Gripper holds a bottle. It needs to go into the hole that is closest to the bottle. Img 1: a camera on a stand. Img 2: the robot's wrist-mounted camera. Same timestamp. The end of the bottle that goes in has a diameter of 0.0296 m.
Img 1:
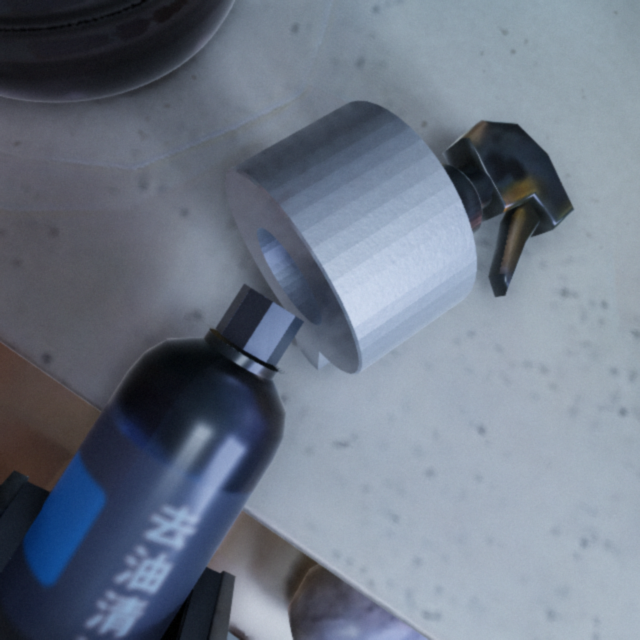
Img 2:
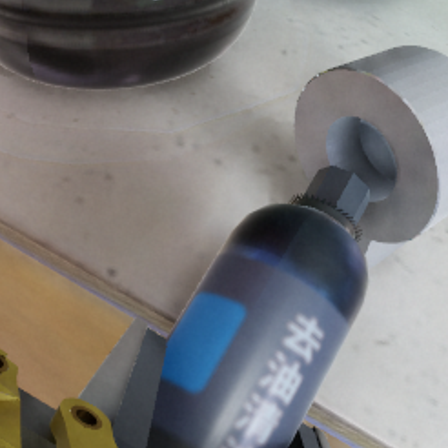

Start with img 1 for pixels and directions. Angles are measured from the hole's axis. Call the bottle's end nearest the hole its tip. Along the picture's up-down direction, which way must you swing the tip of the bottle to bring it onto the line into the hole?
Downward

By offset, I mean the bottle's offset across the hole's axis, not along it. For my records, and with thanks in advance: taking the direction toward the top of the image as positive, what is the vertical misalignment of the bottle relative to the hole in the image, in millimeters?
-3.8 mm

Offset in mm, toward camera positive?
-8.5 mm

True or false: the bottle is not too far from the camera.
False

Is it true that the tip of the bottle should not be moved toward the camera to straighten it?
Yes
